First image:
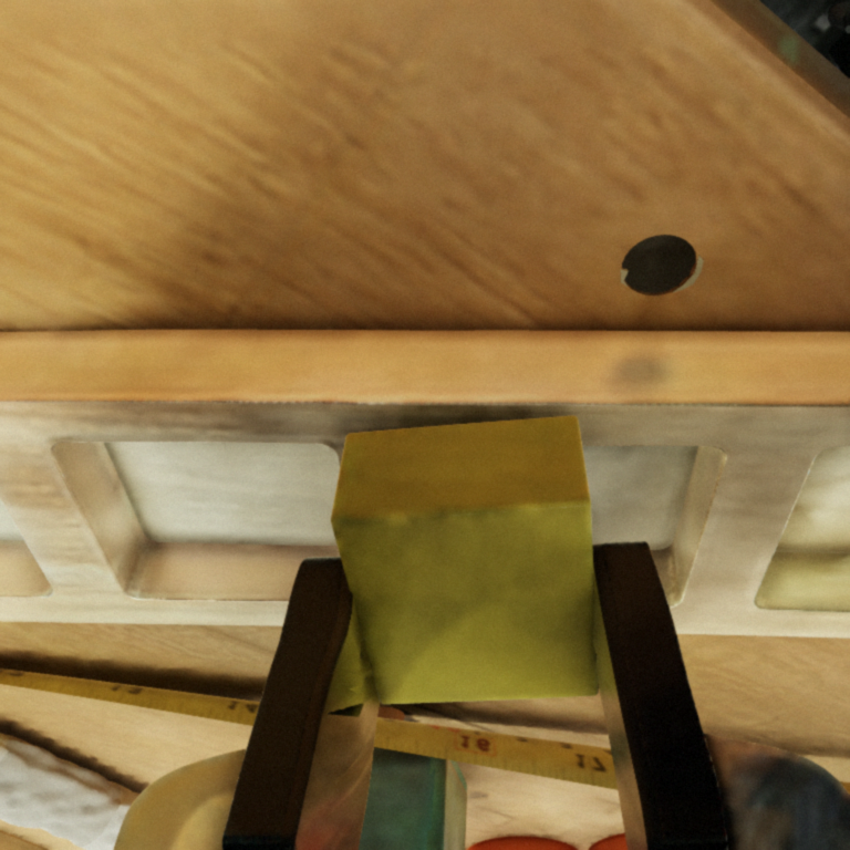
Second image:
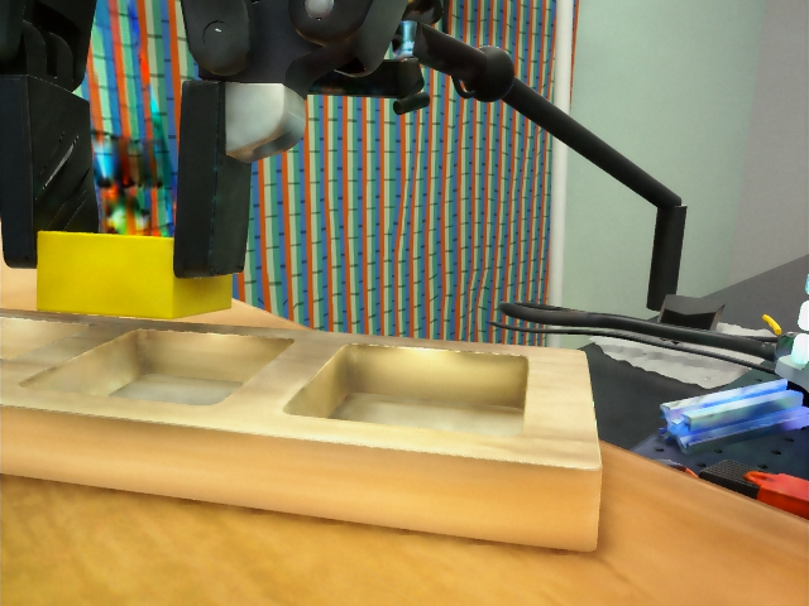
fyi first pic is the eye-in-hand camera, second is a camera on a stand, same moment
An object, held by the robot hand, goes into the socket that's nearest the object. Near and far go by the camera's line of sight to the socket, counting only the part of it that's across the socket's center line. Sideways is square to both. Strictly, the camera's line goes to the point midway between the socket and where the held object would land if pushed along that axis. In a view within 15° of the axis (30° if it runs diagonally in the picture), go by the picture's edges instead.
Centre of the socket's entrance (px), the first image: [562, 534]
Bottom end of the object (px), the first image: [474, 522]
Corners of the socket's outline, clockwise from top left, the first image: [420, 443], [728, 444], [680, 608], [432, 604]
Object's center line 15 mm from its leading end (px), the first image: [473, 608]
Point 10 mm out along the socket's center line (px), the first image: [567, 592]
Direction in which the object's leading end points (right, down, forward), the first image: [0.05, -0.58, 0.81]
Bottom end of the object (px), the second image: [143, 310]
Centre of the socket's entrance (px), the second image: [170, 361]
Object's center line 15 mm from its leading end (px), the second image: [145, 241]
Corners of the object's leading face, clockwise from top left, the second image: [34, 311], [121, 301], [232, 309], [172, 320]
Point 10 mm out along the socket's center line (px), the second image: [166, 312]
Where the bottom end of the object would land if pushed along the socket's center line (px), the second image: [146, 340]
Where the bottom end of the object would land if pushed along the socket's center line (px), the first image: [474, 482]

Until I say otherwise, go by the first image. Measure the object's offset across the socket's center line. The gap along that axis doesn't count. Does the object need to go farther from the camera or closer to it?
Farther from the camera, by 12 mm.

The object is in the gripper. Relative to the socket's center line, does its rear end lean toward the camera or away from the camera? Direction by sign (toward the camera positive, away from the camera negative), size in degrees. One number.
10

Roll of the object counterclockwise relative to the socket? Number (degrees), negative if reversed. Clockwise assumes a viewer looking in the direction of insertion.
6

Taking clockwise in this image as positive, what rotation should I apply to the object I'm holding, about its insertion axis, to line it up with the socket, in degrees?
+6°

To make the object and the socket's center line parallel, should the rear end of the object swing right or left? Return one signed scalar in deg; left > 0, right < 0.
1

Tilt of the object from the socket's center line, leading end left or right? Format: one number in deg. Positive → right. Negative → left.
-1

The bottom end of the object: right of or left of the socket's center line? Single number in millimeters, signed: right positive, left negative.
-12

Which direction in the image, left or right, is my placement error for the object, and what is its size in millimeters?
Left, 12 mm

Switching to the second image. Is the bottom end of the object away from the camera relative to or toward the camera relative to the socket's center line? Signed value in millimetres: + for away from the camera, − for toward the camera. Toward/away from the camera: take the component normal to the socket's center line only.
16

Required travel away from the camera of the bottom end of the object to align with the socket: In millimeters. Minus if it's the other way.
-16
